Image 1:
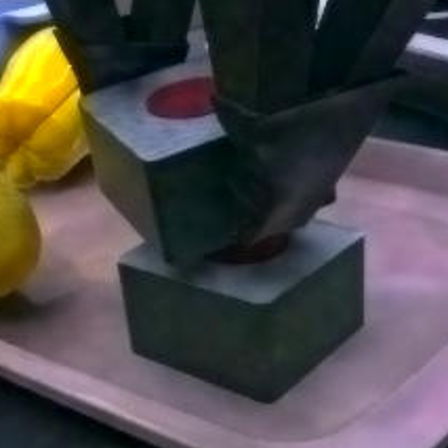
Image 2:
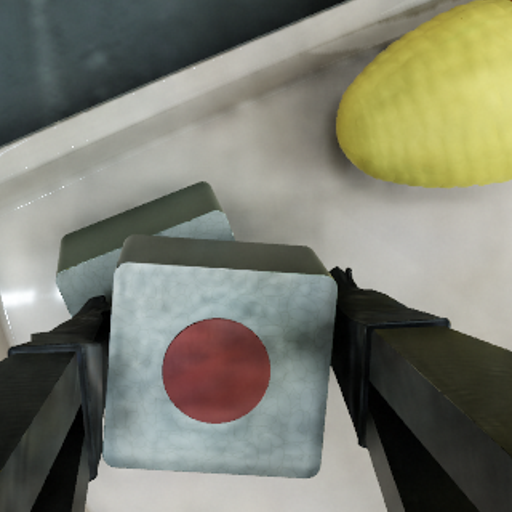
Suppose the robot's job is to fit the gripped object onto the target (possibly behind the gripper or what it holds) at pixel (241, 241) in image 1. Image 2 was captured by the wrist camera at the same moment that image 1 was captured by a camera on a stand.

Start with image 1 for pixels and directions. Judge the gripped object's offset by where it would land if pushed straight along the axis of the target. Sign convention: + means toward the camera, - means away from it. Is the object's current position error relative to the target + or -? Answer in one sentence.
The error is -.
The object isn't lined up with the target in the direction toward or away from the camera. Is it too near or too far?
Too far
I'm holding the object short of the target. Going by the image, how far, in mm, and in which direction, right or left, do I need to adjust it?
4.9 mm, right
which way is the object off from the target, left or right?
left
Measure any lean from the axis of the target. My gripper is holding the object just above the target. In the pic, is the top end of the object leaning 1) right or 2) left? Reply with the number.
2
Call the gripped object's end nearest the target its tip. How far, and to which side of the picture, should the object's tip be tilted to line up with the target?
3.6° to the left
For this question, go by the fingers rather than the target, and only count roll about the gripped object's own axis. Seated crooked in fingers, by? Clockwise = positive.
+7.4°
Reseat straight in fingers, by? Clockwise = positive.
-7.4°
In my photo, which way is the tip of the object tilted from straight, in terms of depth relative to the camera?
Away from the camera
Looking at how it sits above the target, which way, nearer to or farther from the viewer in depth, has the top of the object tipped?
Toward the viewer
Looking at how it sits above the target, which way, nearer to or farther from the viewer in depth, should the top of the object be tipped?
Away from the viewer
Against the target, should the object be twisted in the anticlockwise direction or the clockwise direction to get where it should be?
anticlockwise
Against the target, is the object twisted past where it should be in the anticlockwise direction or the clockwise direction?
clockwise
